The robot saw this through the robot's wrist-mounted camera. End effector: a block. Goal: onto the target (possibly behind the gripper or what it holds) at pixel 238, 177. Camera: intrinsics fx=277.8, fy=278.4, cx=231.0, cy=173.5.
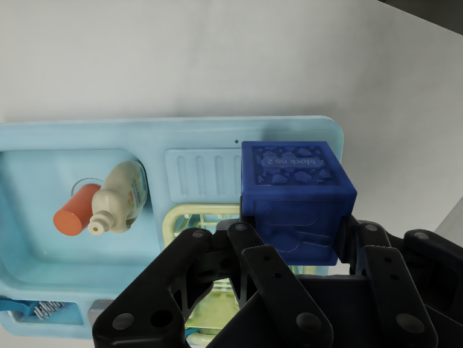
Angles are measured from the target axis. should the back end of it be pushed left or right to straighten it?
left

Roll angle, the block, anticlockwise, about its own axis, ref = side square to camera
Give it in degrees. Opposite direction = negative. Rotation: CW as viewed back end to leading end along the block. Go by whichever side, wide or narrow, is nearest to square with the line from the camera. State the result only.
-16.0

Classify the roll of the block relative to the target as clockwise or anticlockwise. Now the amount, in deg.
Clockwise, 2.8°

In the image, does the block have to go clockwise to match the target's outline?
No.

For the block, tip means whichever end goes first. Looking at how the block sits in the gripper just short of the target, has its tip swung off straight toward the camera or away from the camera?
Its tip has swung 10.7° toward the camera.

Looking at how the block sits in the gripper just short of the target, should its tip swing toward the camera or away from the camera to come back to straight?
Its tip should swing 10.7° away from the camera.

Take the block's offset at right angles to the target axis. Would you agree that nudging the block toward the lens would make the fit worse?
Yes

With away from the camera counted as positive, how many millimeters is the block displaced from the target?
-19 mm

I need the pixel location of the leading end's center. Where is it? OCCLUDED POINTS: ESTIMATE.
[280, 175]

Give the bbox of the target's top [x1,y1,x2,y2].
[162, 146, 317, 204]

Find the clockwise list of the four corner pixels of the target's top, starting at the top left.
[162, 149], [317, 146], [312, 204], [170, 204]

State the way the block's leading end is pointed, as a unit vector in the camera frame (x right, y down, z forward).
[0.02, -0.55, 0.83]

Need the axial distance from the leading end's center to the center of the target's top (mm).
39 mm

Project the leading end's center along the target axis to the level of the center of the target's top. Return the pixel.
[277, 156]
